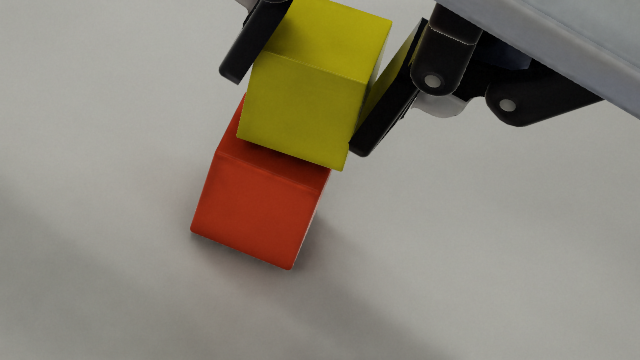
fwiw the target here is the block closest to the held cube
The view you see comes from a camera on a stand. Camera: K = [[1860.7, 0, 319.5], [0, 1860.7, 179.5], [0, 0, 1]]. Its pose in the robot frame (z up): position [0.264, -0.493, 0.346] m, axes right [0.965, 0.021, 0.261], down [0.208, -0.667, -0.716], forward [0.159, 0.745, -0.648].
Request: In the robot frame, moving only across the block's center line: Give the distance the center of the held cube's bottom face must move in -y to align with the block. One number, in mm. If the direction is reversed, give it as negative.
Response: +4
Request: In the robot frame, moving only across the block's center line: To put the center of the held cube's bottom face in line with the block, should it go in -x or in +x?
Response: -x
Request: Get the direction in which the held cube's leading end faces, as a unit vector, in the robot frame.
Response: [0.06, -0.02, -1.00]
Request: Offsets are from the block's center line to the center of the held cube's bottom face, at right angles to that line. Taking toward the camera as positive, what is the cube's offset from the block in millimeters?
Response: -5 mm
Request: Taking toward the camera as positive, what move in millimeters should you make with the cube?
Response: 5 mm
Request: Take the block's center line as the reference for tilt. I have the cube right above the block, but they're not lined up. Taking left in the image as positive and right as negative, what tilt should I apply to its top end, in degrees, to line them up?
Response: -3.4°
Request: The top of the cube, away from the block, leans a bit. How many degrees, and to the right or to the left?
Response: 3.4° to the left
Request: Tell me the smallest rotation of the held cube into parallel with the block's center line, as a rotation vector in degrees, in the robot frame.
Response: [1, 3, 0]
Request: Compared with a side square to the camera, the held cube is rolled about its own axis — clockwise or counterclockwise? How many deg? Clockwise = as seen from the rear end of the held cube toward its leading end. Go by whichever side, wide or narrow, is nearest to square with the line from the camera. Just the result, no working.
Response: 5.6° clockwise
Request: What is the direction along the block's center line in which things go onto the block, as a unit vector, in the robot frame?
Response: [0.00, 0.00, -1.00]
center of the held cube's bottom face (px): (303, 122)
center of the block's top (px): (282, 139)
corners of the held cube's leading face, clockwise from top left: (266, 73), (368, 107), (341, 173), (235, 137)
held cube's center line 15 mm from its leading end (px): (314, 78)
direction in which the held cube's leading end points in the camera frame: [-0.21, 0.74, 0.64]
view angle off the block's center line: 50.4°
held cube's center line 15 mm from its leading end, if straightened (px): (317, 80)
